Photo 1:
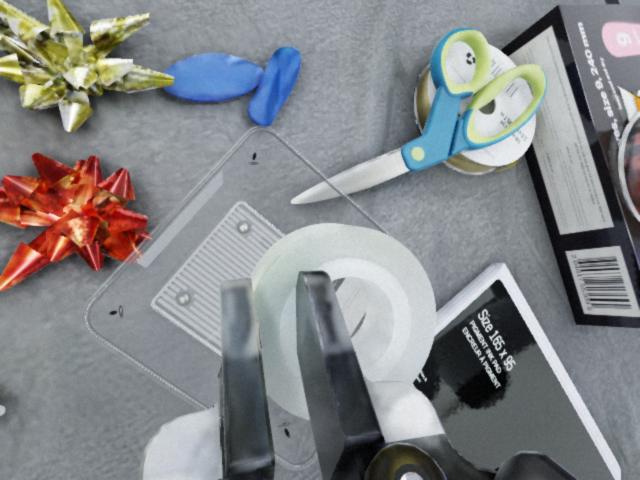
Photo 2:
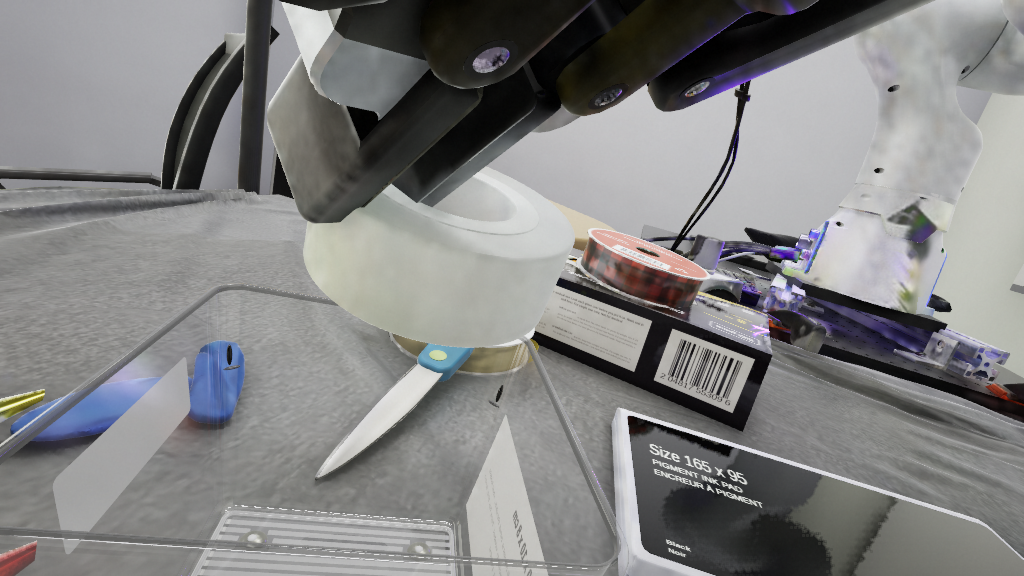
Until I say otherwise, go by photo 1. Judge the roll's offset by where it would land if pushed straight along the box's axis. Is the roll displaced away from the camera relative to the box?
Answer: Yes
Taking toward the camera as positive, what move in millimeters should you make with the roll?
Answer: 7.9 mm
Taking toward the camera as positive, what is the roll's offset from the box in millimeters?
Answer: -7.9 mm
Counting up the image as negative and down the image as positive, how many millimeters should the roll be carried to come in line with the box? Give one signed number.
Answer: -4.3 mm
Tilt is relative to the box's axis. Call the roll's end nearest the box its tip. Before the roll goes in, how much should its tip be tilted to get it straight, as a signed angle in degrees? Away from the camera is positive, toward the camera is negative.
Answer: -4.0°
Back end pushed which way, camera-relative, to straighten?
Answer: Away from the camera.
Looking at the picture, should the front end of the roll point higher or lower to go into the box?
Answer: lower
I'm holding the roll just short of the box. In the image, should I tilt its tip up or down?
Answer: Down
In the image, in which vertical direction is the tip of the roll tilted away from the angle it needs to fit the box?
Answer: Up
